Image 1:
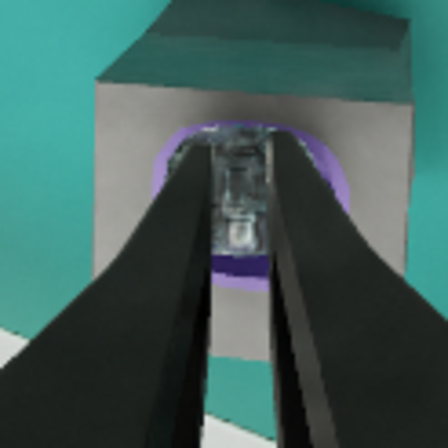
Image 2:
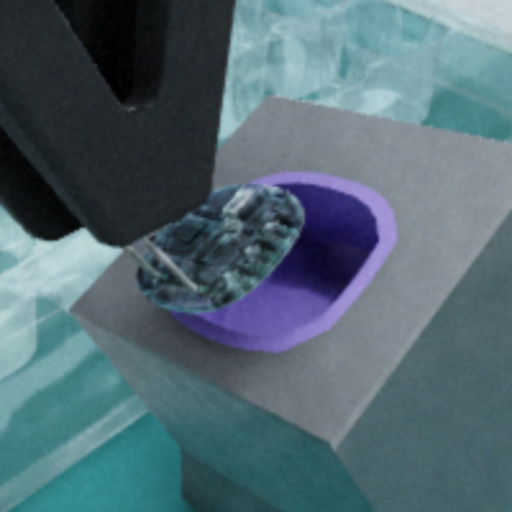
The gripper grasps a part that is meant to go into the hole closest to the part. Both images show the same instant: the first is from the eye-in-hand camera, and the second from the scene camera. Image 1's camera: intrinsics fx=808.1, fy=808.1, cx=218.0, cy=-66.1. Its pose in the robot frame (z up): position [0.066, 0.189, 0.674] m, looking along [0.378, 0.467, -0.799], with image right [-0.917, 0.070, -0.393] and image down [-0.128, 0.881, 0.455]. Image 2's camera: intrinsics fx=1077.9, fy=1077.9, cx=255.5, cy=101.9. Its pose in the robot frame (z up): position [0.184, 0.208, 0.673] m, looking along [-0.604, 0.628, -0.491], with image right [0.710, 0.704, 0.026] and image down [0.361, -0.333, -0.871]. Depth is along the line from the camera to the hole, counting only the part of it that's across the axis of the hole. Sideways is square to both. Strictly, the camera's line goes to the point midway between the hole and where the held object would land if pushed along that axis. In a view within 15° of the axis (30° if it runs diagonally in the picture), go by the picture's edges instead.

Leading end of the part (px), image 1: (240, 190)
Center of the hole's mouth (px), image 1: (247, 206)
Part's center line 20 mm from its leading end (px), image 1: (240, 254)
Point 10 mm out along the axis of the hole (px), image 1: (240, 234)
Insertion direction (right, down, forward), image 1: [0.15, -0.10, 0.98]
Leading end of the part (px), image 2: (220, 247)
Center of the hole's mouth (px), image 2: (276, 253)
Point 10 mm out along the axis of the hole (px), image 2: (243, 201)
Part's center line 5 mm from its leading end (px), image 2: (200, 219)
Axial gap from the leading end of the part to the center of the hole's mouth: 8.1 mm
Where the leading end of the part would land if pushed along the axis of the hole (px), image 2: (248, 289)
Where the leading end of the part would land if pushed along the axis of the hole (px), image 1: (246, 170)
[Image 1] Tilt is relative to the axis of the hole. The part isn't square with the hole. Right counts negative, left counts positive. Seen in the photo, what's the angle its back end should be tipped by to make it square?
7°
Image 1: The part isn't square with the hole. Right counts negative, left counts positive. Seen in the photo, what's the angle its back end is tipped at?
-7°
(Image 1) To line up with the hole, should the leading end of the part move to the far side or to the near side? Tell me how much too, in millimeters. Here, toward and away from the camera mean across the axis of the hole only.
Far side, 6.1 mm
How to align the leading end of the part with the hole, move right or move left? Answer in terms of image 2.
Right
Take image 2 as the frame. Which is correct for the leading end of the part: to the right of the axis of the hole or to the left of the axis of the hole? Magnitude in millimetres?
Left, 5.6 mm
